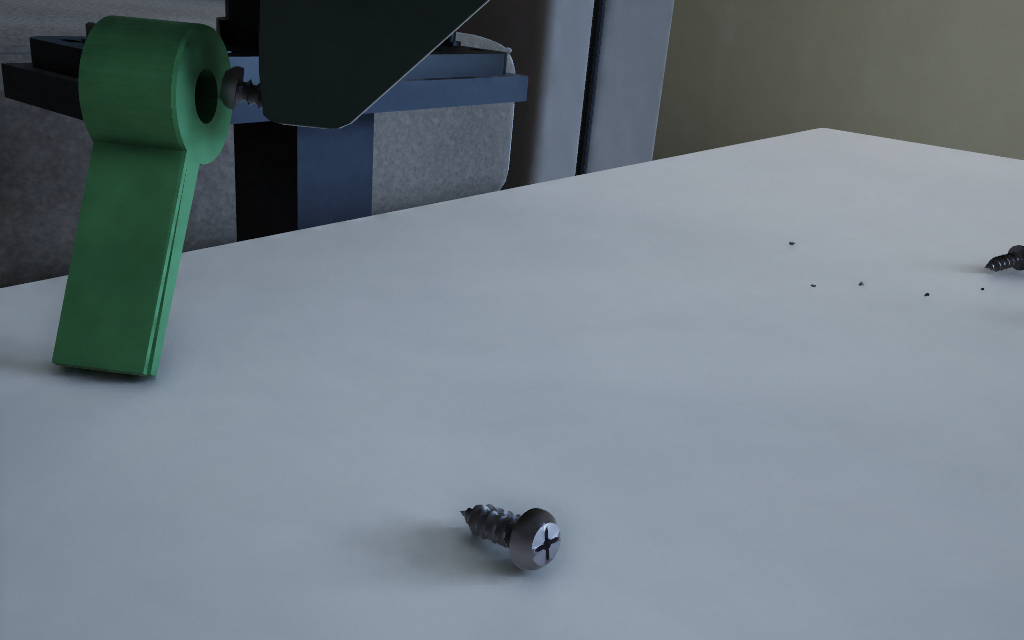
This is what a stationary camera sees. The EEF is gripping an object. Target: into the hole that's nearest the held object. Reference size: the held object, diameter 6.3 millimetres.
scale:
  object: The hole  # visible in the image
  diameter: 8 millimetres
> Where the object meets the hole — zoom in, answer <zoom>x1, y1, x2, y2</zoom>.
<zoom>130, 0, 290, 160</zoom>
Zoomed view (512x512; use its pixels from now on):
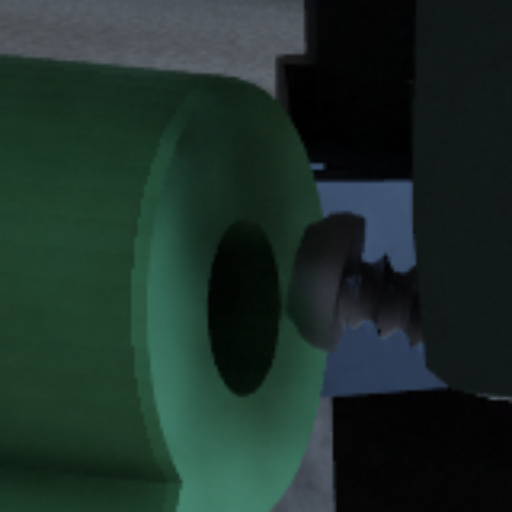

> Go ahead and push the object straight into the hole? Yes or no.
No. Swing the object's back end 11° up in the image and 15° toward the camera, pivoting on its leading end. Shift the object 2 mm down in the image and 2 mm away from the camera. Then slide it straight in.
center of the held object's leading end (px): (297, 270)
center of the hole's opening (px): (244, 308)
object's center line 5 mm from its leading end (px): (408, 303)
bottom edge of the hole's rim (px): (242, 396)
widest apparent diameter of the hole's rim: 178 px
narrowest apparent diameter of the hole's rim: 73 px
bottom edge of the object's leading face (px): (281, 338)
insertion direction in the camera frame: [-0.99, -0.11, 0.07]
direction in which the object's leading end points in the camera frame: [-0.94, -0.25, -0.22]
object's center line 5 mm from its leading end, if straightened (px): (404, 281)
